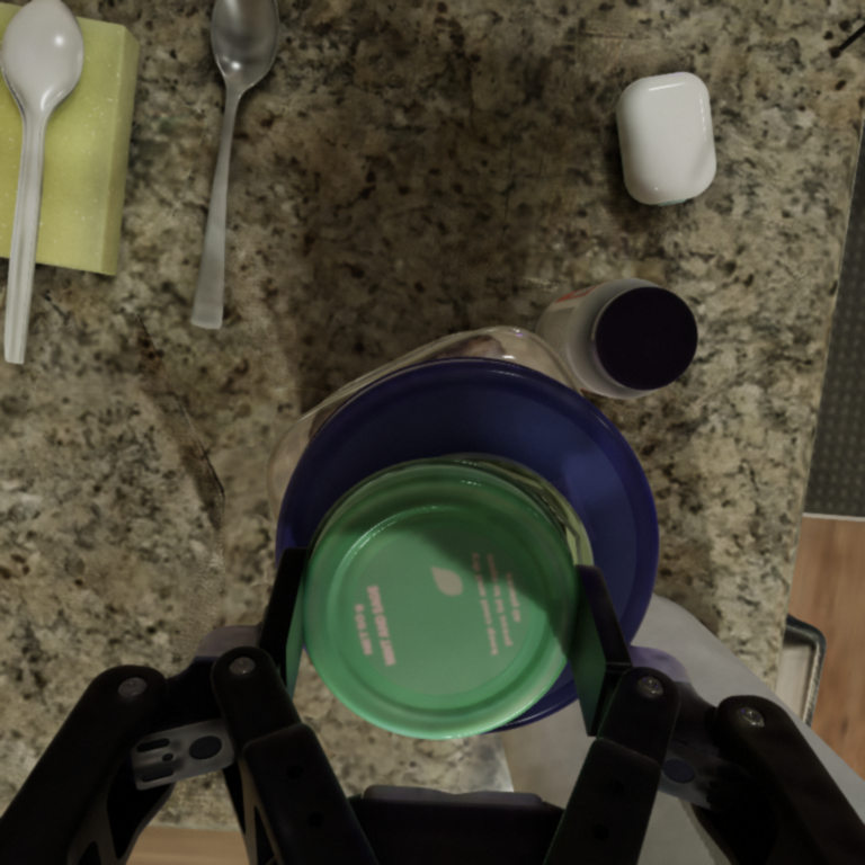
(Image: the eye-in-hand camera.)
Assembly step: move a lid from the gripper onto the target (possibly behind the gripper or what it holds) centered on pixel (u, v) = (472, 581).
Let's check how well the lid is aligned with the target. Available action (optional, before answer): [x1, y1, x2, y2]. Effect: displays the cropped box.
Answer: [160, 320, 640, 800]
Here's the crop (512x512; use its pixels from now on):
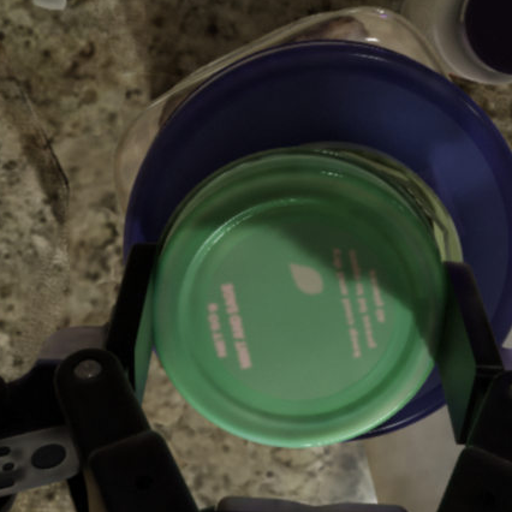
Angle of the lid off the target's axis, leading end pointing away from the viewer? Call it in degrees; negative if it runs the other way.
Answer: -3
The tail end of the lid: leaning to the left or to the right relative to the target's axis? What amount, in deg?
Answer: 1° left
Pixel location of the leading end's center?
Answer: [297, 288]
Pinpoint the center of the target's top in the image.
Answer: [333, 279]
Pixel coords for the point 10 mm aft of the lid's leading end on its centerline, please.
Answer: [299, 305]
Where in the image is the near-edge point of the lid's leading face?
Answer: [267, 149]
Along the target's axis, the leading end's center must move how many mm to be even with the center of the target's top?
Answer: 4.9 mm
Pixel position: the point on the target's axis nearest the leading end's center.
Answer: [335, 286]
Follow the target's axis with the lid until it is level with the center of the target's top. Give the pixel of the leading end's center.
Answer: [296, 282]
